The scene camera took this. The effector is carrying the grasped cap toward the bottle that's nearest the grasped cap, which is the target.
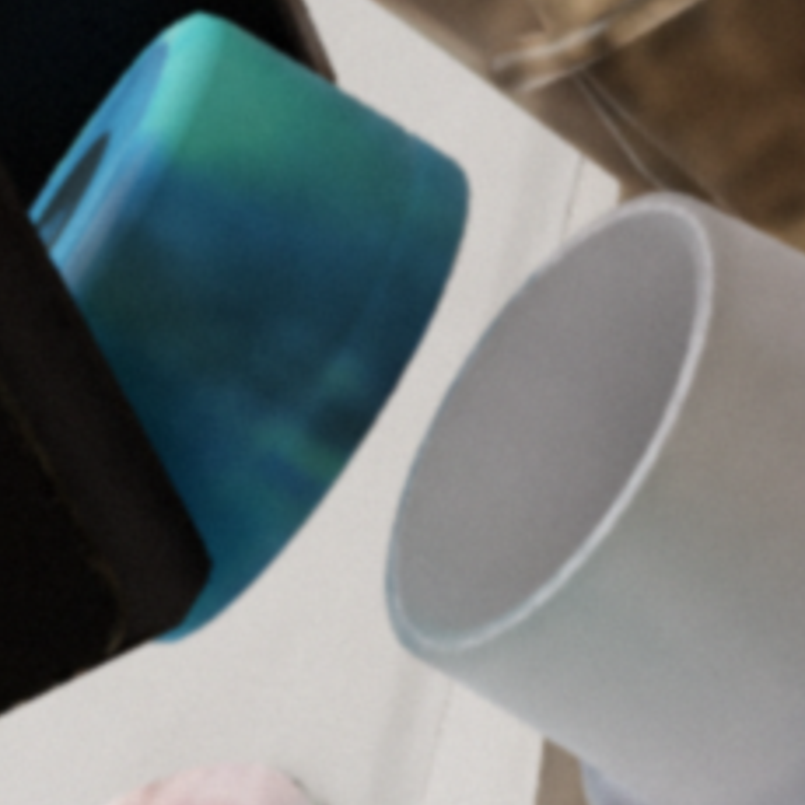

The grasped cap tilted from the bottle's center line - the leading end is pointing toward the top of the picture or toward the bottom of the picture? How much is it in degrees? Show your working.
Leading end at (300, 405)
10 mm back along its center line: (147, 309)
If it were straight, that would be at (145, 320)
The difference has a component of 10.0 px toward the top of the picture
At about 18.53 px/mm, that's 10.0 / 18.53 = 0.5 mm
Its back end leans asin(0.5 / 10) = 3° that way, so its leading end points toward the bottom of the picture
Final answer: Down, 3°

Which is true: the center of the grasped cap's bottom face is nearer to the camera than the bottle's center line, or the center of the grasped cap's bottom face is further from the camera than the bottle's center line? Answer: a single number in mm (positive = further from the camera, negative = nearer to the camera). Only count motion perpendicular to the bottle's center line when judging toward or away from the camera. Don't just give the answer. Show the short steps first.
Leading end at (300, 405), bottle at (540, 425)
Gap along the axis ≈ 4.2 mm
Pushed straight on, it lands at (364, 440)
Its miss has a component of 143.6 px further from the camera
Scale that way ≈ 7.48 px/mm
Offset = 143.6 / 7.48 = 19.2 mm
Final answer: +19.2

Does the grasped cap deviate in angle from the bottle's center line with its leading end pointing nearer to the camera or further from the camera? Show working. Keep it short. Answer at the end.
If it were straight, the grasped cap would be seen about 71° from end-on
It's seen about 76° from end-on
Its back end leans 76 - 71 = 5° further from the camera, so its leading end points nearer to the camera
Final answer: Nearer
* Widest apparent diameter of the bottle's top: 536 px
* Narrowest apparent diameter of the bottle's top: 221 px
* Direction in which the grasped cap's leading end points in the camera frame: [0.85, 0.52, 0.11]
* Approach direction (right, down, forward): [0.87, 0.45, 0.20]
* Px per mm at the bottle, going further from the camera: 8.8
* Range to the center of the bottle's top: 11.5 cm
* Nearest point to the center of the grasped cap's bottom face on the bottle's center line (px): (466, 383)
